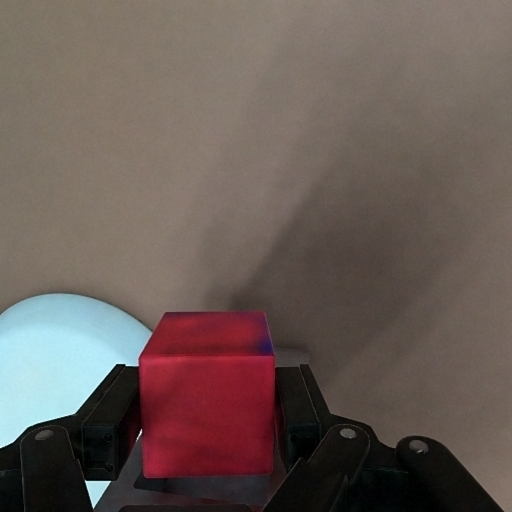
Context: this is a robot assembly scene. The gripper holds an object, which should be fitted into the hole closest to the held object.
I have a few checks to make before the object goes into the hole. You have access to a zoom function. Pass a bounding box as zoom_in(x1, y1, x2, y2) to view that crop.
zoom_in(20, 232, 300, 512)
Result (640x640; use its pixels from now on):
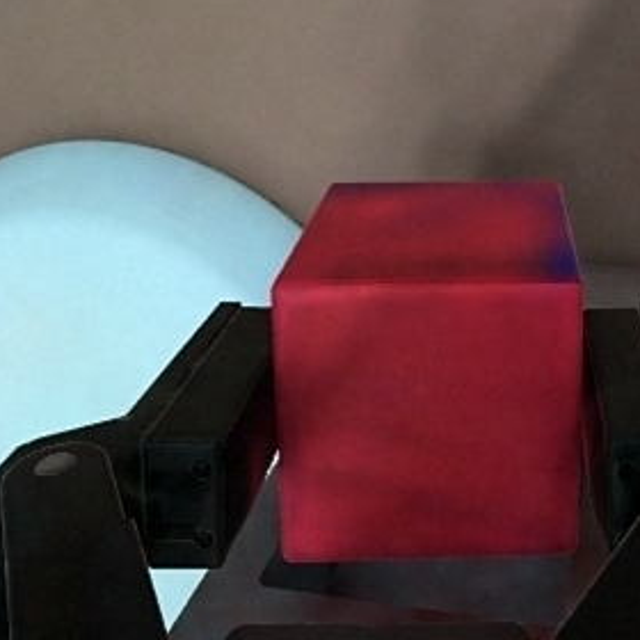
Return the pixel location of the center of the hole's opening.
[446, 487]
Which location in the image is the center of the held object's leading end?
[440, 466]
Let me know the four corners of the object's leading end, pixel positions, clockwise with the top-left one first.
[336, 395], [557, 391], [578, 559], [280, 568]
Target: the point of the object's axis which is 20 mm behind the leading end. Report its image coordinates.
[439, 371]
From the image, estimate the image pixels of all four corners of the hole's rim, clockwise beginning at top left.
[365, 388], [594, 410], [561, 627], [254, 585]
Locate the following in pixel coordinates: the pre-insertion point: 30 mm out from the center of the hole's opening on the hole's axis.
[441, 351]
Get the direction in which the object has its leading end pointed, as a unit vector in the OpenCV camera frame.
[-0.01, 0.98, 0.17]
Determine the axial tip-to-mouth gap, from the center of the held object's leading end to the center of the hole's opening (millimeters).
4.9 mm
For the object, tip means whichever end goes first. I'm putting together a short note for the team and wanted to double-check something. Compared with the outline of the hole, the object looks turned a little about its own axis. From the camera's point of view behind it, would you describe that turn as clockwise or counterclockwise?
Counterclockwise
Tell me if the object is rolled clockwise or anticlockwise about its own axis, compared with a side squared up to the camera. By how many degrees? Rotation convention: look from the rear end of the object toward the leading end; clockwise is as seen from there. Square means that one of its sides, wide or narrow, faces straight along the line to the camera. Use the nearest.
Clockwise, 4°
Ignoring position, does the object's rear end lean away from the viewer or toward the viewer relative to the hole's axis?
Away
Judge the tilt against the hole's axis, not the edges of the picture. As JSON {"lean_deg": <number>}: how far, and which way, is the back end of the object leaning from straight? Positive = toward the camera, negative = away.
{"lean_deg": -5}
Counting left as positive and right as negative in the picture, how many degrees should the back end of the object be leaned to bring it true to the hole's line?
2°
